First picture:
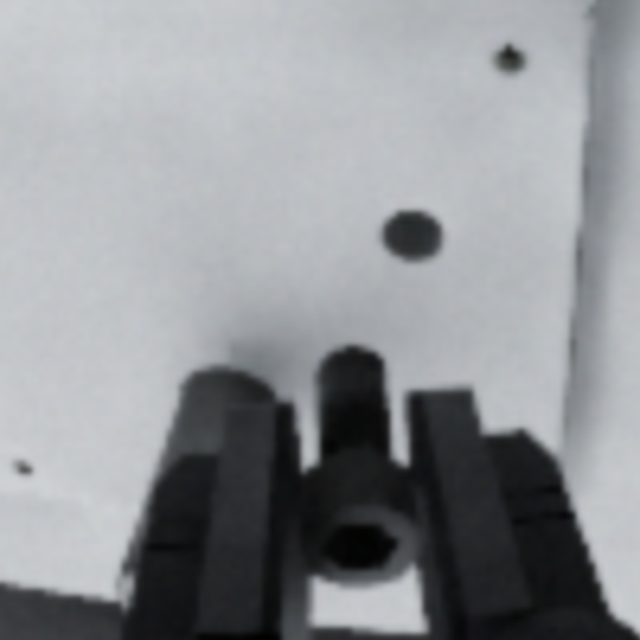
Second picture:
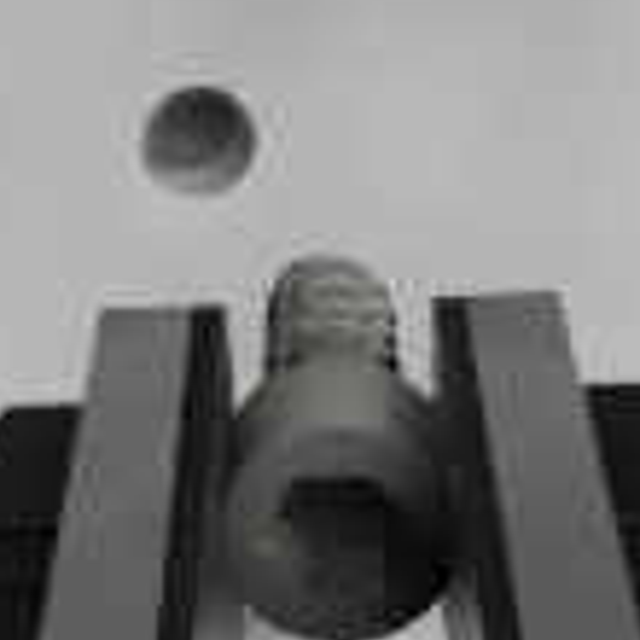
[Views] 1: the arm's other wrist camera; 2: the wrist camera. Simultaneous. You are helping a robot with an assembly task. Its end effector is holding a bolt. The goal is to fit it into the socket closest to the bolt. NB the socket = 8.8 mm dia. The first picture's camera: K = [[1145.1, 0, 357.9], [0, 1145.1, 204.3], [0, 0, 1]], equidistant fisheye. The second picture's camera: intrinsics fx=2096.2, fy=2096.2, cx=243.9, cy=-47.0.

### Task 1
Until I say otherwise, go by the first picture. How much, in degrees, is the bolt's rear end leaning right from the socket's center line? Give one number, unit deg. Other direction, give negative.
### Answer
9.6

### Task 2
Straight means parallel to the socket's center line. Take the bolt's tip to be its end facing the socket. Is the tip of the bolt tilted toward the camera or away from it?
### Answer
away

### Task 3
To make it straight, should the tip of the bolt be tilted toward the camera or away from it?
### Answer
The tip should be tilted 7.7° toward the camera.

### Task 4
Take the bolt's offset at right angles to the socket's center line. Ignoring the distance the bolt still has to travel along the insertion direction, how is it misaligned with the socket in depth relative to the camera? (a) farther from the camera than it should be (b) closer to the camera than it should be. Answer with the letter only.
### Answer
b

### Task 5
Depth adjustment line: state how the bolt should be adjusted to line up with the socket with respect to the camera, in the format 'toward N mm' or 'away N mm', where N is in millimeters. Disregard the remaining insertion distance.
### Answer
away 3.5 mm
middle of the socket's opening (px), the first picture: [412, 236]
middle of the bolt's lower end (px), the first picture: [350, 371]
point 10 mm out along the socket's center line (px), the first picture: [404, 282]
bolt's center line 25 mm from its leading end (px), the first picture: [358, 524]
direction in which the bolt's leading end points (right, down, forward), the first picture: [-0.04, -0.51, 0.86]
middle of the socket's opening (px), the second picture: [198, 144]
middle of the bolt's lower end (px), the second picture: [329, 312]
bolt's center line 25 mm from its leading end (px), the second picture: [338, 506]
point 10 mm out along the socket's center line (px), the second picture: [217, 174]
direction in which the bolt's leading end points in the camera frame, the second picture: [0.02, -0.24, 0.97]
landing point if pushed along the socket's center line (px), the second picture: [249, 192]
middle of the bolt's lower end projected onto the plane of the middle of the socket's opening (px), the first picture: [384, 211]
